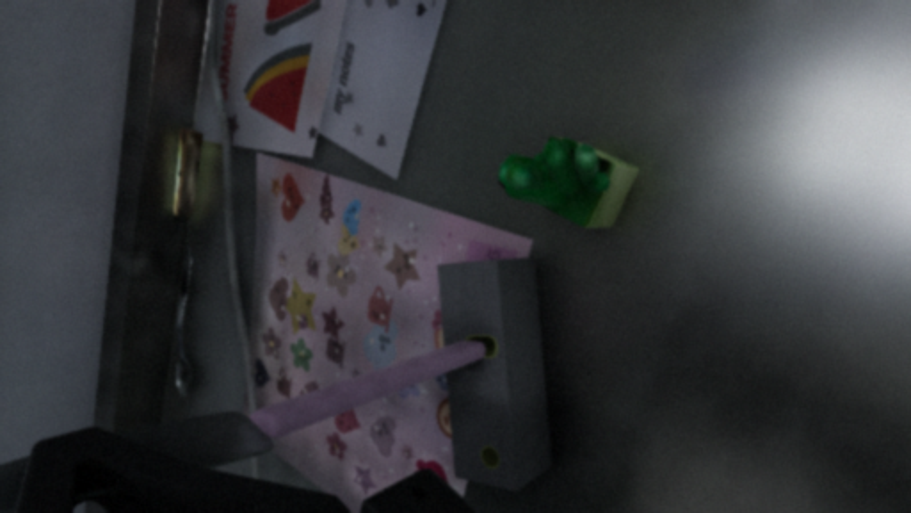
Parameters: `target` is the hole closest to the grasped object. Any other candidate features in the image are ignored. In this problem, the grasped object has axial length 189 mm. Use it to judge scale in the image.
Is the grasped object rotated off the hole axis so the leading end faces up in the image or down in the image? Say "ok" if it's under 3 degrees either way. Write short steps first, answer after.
Leading end at [475, 348]
50 mm back along its center line: [395, 376]
If it were straight, that would be at [398, 371]
The difference has a component of 3.9 px down in the image
At about 2.66 px/mm, that's 3.9 / 2.66 = 1.5 mm
Its rear end leans asin(1.5 / 50) = 2° that way, so its leading end points up in the image
=> ok
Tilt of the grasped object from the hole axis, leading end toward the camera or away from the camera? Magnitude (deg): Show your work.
If it were straight, the grasped object would be seen about 38° from end-on
It's seen about 40° from end-on
Its rear end leans 40 - 38 = 2° away from the camera, so its leading end points toward the camera
=> 2 degrees toward
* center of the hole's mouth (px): [480, 346]
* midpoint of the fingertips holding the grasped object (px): [64, 445]
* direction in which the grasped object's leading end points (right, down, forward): [0.63, -0.09, 0.77]
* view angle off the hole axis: 37 degrees
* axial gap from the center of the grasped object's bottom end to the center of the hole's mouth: 1.9 mm
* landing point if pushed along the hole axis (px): [477, 347]
